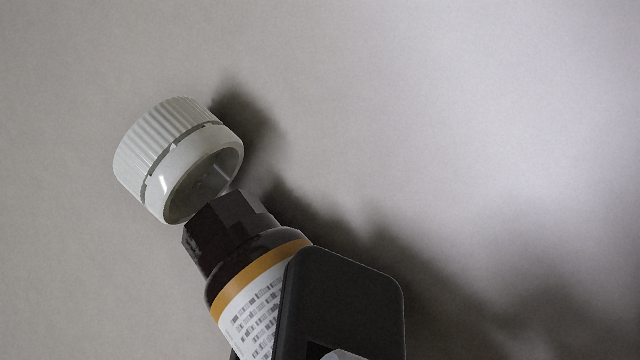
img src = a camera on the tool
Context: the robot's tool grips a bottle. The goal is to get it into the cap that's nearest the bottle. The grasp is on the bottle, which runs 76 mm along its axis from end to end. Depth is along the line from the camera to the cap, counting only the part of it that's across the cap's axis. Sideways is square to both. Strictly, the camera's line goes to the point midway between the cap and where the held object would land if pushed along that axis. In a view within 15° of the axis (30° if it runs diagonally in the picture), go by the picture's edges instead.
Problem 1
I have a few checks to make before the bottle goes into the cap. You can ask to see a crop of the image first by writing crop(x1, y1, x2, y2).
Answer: crop(130, 60, 400, 330)
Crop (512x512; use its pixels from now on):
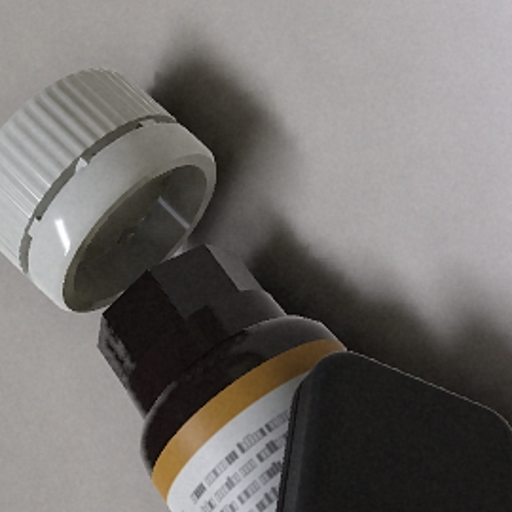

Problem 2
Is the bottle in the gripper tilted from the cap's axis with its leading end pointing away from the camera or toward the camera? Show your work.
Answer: If it were straight, the bottle would be seen about 70° from end-on
It's seen about 66° from end-on
Its rear end leans 70 - 66 = 4° toward the camera, so its leading end points away from the camera
=> away

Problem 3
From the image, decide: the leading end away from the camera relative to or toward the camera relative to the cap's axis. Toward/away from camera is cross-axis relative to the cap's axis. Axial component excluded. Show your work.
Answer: Leading end at (166, 298), cap at (142, 234)
Gap along the axis ≈ 4.4 mm
Pushed straight in, it lands at (138, 272)
Its miss has a component of 24.1 px away from the camera
Scale that way ≈ 3.5 px/mm
Offset = 24.1 / 3.5 = 6.9 mm
=> away

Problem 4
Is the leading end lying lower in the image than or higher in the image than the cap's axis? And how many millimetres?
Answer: lower, 3.2 mm

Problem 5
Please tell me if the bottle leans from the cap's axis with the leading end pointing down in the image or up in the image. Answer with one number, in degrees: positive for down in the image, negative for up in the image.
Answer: -10

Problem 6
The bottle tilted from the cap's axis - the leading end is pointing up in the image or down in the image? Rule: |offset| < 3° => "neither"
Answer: up

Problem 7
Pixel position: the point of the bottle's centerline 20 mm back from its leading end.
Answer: (270, 442)

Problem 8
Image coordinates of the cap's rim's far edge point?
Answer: (165, 257)

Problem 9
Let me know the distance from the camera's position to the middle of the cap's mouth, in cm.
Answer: 13.1 cm

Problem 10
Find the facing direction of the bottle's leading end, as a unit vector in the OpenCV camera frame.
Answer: [-0.59, -0.72, 0.36]
